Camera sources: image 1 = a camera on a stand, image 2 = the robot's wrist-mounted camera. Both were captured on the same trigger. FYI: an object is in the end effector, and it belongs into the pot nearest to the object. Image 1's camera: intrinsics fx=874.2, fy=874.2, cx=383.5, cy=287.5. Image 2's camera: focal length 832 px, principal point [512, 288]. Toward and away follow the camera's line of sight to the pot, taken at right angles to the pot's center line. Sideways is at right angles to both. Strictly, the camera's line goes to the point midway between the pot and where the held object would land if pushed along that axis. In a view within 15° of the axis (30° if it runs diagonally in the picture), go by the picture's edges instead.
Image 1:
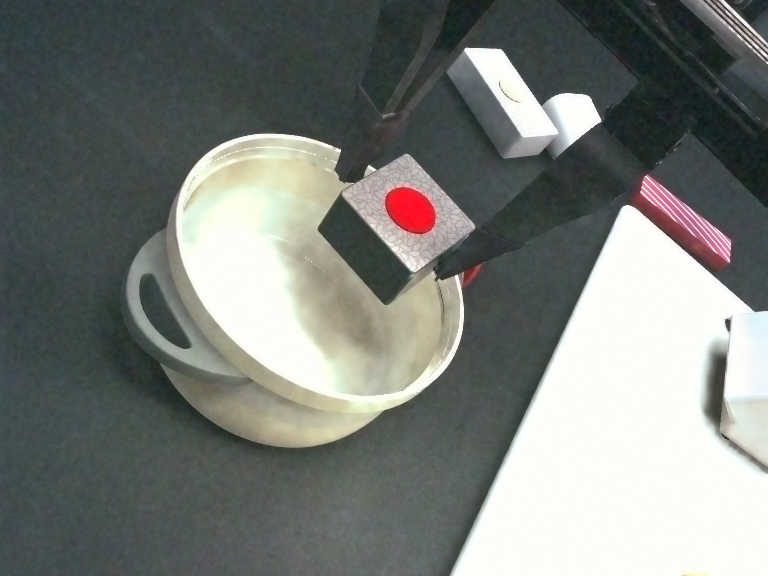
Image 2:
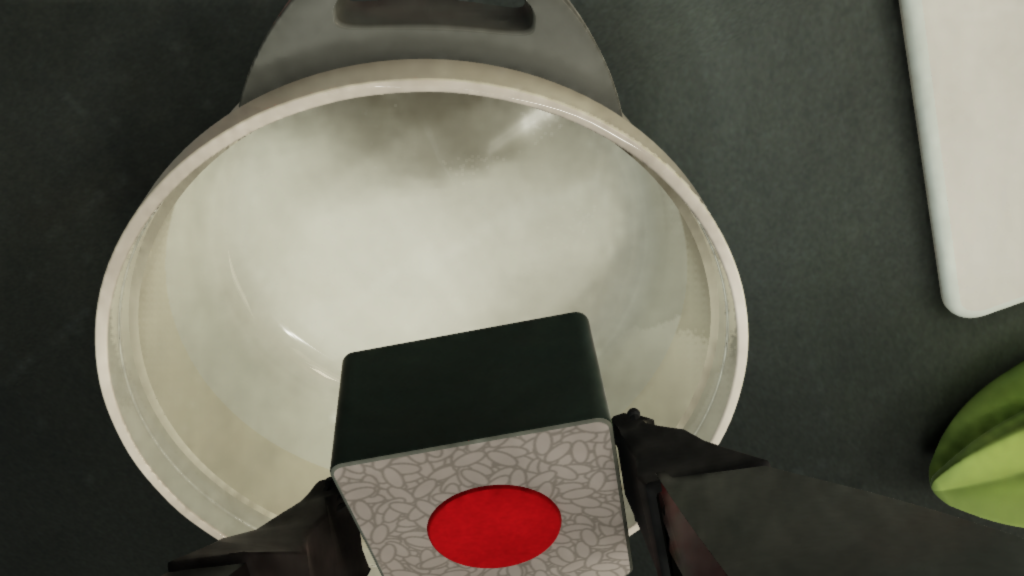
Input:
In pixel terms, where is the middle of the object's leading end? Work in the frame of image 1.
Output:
[383, 245]

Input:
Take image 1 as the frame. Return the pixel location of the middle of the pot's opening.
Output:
[331, 256]

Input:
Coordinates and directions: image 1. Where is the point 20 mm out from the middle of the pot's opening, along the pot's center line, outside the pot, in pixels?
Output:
[357, 224]

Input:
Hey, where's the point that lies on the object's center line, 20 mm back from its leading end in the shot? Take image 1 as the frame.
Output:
[408, 213]

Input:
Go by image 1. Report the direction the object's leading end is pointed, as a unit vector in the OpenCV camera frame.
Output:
[-0.42, 0.50, 0.76]

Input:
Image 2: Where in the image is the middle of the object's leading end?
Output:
[486, 410]

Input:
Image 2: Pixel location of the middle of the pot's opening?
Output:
[433, 390]

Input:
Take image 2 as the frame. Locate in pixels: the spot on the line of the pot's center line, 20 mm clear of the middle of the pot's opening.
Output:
[432, 470]

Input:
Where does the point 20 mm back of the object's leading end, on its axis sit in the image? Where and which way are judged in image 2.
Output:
[494, 515]

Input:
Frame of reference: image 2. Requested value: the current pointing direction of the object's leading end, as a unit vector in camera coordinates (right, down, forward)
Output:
[-0.08, -0.63, 0.77]

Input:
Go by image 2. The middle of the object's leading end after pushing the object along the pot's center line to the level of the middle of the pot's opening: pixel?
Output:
[481, 349]

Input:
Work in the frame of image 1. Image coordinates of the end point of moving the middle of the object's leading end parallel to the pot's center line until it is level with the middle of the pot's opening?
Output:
[361, 270]

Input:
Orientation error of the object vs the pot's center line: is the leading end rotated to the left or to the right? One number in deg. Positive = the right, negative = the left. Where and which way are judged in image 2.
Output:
0

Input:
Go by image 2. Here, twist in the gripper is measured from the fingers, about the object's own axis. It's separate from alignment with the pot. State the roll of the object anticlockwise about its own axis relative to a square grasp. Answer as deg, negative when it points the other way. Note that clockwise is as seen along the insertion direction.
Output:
-1

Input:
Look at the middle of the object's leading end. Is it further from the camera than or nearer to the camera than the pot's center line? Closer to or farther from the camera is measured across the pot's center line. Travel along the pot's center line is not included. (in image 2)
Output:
nearer

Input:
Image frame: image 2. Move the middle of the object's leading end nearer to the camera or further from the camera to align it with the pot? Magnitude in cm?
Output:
further, 0.88 cm

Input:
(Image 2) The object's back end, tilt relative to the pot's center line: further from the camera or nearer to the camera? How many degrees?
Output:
further, 7 degrees

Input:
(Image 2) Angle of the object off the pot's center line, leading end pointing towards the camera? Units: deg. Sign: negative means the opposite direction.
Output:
+7

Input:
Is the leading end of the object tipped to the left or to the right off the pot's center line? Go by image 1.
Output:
right

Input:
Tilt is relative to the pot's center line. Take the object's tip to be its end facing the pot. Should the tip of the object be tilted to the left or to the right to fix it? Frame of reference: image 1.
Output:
The tip should be tilted to the left.
